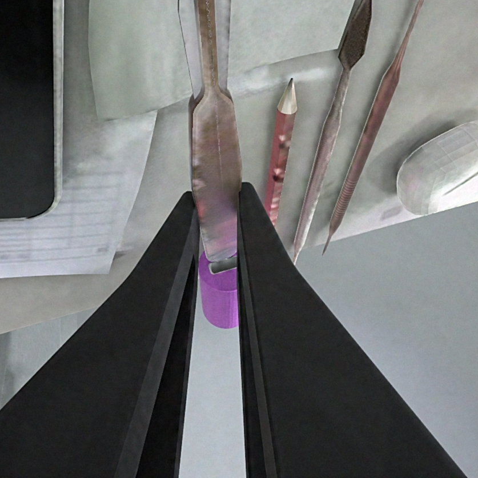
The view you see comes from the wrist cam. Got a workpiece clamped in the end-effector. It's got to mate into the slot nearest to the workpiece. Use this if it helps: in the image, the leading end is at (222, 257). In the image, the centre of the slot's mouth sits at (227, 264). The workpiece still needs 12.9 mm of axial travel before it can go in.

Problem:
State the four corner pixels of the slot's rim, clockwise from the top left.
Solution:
(209, 263), (241, 254), (244, 264), (212, 274)

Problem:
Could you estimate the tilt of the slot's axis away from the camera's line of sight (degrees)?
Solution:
29

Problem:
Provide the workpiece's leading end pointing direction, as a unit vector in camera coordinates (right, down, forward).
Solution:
[-0.02, 0.38, 0.92]

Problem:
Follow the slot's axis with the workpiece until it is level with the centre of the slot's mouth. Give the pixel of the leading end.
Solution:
(222, 273)

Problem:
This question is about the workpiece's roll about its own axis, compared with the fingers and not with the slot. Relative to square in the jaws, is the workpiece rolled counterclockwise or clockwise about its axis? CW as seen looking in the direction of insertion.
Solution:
Counterclockwise

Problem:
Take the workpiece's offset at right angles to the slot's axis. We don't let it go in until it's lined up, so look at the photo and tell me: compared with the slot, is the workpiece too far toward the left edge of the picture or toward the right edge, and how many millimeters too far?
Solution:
Toward the left edge, 2.1 mm

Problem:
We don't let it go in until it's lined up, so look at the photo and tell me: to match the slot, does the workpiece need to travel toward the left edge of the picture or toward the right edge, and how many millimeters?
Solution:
Toward the right edge, 2.1 mm

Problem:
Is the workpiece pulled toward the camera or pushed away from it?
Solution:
pulled

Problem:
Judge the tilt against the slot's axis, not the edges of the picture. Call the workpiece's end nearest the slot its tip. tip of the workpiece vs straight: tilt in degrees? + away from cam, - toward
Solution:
+18°

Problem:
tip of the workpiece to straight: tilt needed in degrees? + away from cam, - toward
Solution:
-18°

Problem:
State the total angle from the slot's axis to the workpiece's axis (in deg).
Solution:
18
